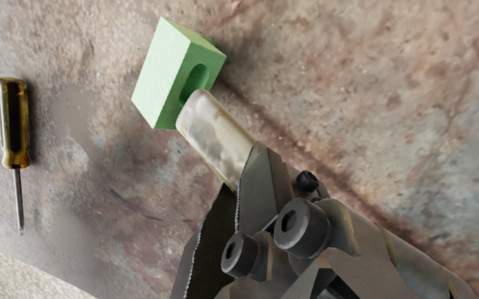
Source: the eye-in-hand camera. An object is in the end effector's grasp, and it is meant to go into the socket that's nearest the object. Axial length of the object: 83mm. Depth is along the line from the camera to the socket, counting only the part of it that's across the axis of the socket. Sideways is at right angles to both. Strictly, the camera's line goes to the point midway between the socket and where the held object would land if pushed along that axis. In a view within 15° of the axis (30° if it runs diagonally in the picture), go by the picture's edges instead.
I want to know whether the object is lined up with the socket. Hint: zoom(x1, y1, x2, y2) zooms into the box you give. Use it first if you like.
zoom(100, 10, 260, 170)
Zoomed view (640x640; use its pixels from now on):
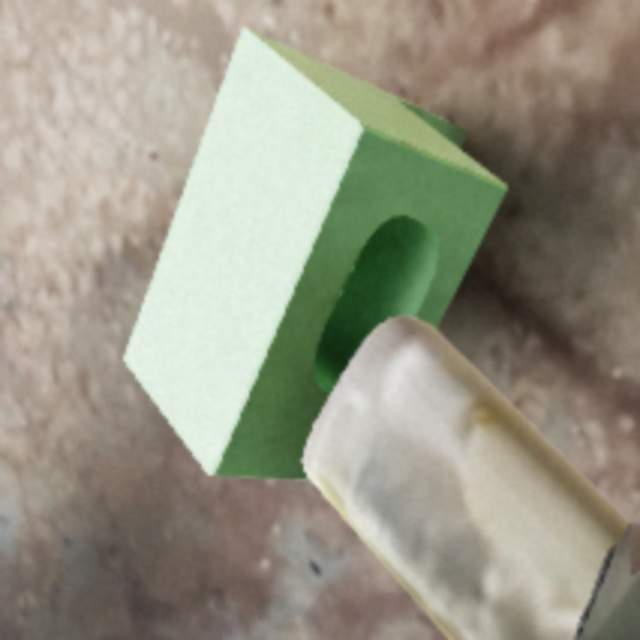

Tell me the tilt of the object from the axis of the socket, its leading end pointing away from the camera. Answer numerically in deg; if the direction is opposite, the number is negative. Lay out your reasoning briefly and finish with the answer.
Leading end at (360, 395)
30 mm back along its center line: (522, 565)
If it were straight, that would be at (508, 556)
The difference has a component of 17.8 px farther from the camera
At about 4.63 px/mm, that's 17.8 / 4.63 = 3.8 mm
Its tail end leans asin(3.8 / 30) = 7° that way, so its leading end points closer to the camera
Final answer: -7
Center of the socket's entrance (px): (376, 311)
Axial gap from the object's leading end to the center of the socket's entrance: 11.9 mm
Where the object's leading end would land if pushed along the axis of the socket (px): (311, 342)
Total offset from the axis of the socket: 9.4 mm
